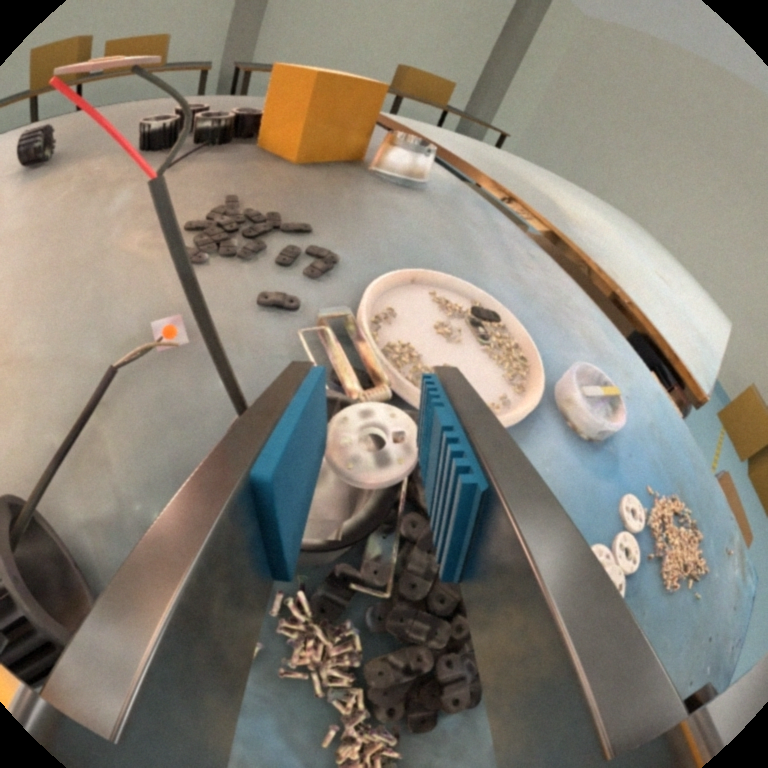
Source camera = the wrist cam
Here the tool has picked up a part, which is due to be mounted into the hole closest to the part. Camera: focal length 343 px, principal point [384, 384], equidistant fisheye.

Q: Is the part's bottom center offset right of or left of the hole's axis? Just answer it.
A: right
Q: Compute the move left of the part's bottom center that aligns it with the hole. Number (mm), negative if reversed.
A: +12.6
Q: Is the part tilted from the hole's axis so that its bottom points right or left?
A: right
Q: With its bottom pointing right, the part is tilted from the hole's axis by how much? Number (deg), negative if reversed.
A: +16
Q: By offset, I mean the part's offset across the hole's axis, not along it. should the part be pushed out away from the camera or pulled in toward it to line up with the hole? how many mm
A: pulled in toward the camera, 7.6 mm
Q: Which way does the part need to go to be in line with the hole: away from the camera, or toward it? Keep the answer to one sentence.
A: It needs to go toward the camera.
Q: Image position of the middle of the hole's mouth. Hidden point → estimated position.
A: [312, 460]
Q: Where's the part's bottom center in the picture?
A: [371, 445]
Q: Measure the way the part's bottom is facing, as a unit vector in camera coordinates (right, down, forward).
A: [-0.04, 0.68, 0.74]
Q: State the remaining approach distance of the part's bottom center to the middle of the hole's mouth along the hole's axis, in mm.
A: 8.2 mm
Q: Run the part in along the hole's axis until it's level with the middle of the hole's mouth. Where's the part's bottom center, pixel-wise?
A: [363, 458]
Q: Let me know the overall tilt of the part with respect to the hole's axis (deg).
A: 16
